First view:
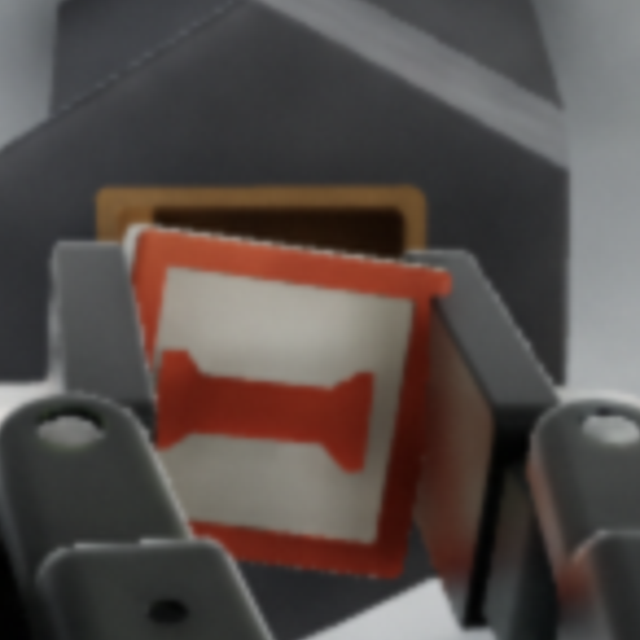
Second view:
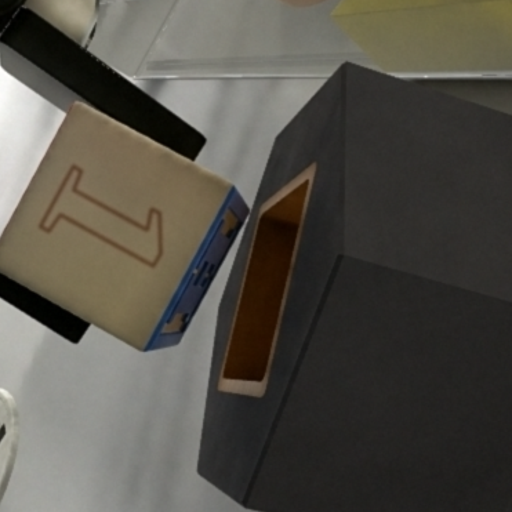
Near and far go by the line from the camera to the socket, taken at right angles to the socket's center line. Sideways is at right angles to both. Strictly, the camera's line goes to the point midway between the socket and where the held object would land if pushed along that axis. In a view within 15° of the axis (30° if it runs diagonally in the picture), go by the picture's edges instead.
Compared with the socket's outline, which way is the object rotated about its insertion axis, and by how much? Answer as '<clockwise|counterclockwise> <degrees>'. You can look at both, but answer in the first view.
clockwise 10
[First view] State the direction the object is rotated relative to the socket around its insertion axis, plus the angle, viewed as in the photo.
clockwise, 10°
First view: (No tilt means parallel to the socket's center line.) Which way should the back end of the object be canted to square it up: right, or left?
It should be canted left.
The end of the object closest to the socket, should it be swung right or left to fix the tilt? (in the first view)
It should be swung right.
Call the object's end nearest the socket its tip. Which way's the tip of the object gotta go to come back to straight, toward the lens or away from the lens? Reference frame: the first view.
Toward
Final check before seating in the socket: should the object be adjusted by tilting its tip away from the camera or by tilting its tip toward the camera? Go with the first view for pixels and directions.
It should be adjusted by tilting its tip 20° toward the camera.
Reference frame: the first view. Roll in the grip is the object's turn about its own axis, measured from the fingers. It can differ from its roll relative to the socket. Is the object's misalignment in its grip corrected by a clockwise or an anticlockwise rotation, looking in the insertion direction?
Anticlockwise
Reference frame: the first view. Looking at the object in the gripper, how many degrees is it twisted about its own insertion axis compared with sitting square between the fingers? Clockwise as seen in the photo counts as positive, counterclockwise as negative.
7°
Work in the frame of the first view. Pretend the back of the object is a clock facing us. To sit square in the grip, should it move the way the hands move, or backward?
It should move backward, 7°.
